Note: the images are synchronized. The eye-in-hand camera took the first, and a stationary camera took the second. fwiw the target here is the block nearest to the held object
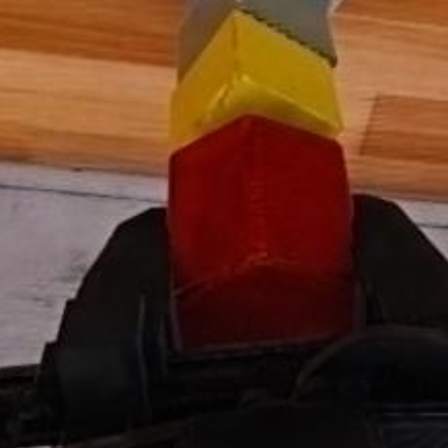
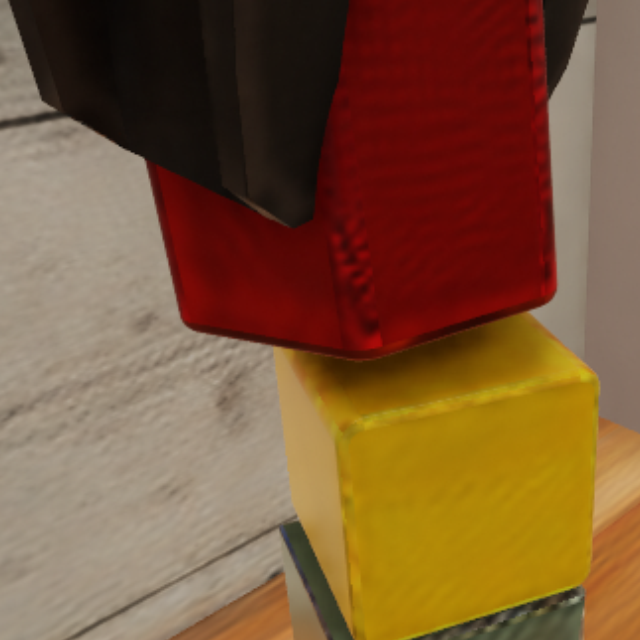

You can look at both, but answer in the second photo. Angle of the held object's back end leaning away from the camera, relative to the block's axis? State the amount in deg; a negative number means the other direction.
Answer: +3
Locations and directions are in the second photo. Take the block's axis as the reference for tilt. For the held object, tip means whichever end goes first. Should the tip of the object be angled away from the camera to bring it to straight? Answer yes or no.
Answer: yes
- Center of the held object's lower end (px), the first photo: [258, 183]
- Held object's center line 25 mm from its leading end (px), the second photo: [350, 52]
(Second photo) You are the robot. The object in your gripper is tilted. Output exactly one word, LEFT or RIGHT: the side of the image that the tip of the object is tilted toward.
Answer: RIGHT
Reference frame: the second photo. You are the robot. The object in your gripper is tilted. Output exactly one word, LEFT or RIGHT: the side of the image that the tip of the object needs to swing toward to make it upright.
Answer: LEFT
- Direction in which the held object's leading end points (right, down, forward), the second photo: [0.05, 0.90, 0.43]
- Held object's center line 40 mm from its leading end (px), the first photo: [269, 328]
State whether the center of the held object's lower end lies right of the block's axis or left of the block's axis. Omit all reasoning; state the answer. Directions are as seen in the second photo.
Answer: Left
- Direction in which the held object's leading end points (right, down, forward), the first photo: [-0.10, -0.68, 0.72]
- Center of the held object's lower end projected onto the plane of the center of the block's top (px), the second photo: [383, 324]
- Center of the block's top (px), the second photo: [427, 335]
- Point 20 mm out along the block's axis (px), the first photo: [260, 207]
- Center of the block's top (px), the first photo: [255, 149]
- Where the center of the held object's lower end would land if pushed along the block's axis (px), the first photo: [257, 169]
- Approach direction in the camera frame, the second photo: [-0.02, 0.88, 0.47]
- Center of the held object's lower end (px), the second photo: [380, 284]
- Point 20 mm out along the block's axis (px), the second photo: [419, 159]
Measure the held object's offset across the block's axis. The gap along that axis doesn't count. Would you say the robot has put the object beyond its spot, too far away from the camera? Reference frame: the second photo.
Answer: Yes
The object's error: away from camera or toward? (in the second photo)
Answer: Away from the camera.
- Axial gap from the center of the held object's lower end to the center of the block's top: 5 mm
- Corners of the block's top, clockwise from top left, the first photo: [239, 73], [344, 130], [270, 215], [167, 167]
